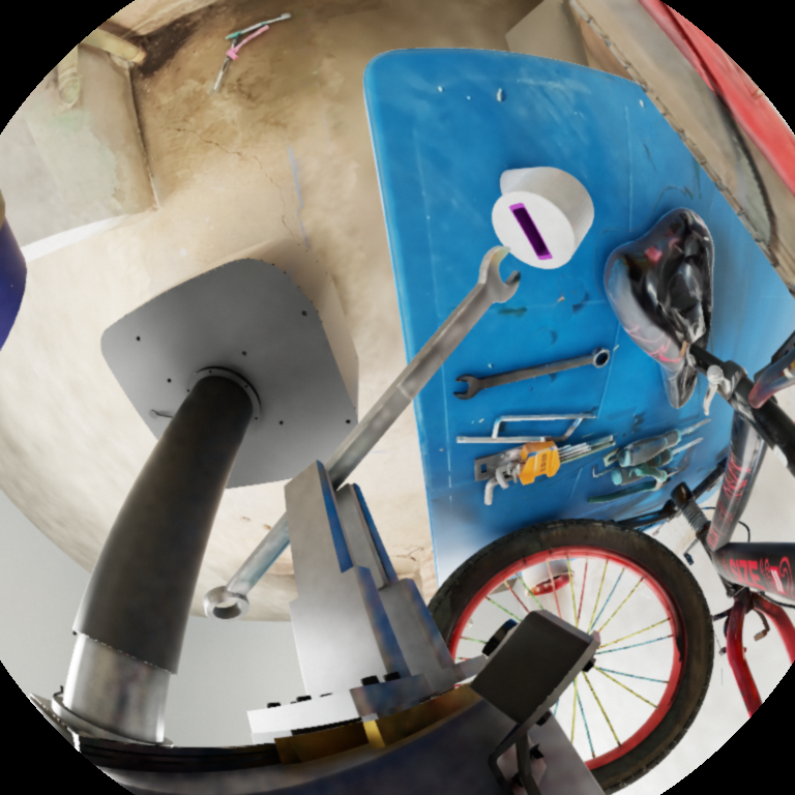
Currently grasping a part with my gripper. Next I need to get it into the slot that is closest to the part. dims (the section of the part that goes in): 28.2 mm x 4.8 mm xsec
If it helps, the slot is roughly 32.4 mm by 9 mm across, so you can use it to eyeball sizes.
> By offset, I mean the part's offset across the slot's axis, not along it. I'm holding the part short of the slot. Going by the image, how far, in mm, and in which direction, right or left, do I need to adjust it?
1.7 mm, left
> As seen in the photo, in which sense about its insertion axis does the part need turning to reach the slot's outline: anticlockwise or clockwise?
anticlockwise
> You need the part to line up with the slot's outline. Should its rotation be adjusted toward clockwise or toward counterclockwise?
It should be adjusted toward counterclockwise.
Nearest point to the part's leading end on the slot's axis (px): (508, 261)
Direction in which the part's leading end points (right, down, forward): [0.64, -0.76, 0.13]
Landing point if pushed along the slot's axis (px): (536, 231)
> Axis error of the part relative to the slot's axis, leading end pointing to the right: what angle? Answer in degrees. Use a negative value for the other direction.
1
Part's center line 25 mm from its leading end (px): (487, 290)
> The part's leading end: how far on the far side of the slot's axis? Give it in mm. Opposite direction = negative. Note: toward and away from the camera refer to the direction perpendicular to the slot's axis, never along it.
-3.2
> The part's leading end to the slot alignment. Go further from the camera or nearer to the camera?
Further
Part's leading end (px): (513, 260)
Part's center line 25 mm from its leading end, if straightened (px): (488, 289)
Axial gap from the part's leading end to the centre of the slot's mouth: 29.7 mm
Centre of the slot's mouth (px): (531, 232)
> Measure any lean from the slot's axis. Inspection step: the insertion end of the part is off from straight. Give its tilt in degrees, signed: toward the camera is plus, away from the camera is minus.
3°
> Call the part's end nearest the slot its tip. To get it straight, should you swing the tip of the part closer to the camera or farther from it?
farther
